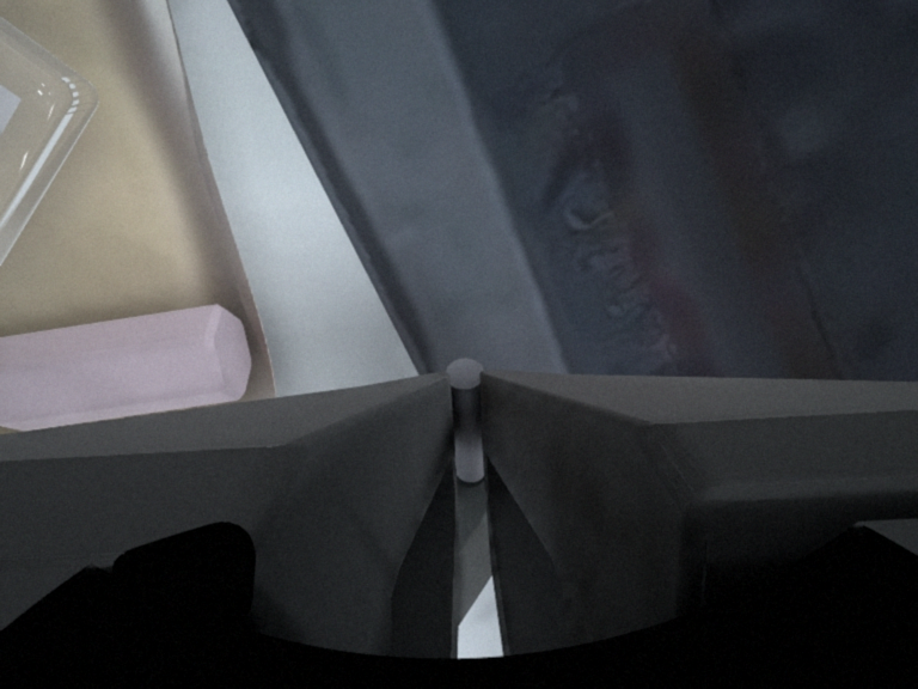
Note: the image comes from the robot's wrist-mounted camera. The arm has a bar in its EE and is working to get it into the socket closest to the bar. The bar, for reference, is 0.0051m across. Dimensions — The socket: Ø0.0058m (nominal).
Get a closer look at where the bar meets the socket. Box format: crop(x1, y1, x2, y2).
crop(330, 300, 560, 530)
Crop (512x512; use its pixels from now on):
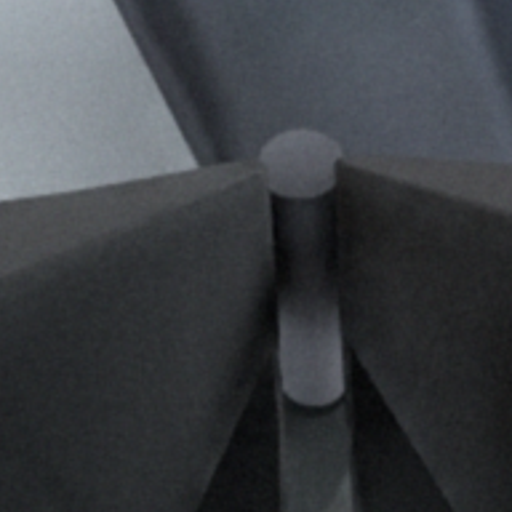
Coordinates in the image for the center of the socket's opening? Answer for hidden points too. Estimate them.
(311, 382)
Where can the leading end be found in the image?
(314, 374)
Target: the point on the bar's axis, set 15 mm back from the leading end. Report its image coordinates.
(307, 266)
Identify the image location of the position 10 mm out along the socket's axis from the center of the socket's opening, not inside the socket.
(305, 319)
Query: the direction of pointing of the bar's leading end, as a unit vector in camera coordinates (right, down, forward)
[0.05, 0.61, 0.79]
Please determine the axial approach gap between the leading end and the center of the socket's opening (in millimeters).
4.8
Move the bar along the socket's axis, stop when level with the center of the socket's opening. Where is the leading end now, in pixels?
(317, 403)
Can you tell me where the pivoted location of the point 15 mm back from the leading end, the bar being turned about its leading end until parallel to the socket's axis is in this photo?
(304, 269)
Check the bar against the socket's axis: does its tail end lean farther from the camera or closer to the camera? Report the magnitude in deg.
1° farther
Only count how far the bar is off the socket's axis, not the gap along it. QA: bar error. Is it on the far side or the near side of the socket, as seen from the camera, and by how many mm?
Near side, 1.7 mm
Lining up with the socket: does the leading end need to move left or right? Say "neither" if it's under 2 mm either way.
neither
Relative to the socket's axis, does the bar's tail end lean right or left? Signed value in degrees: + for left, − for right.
-1
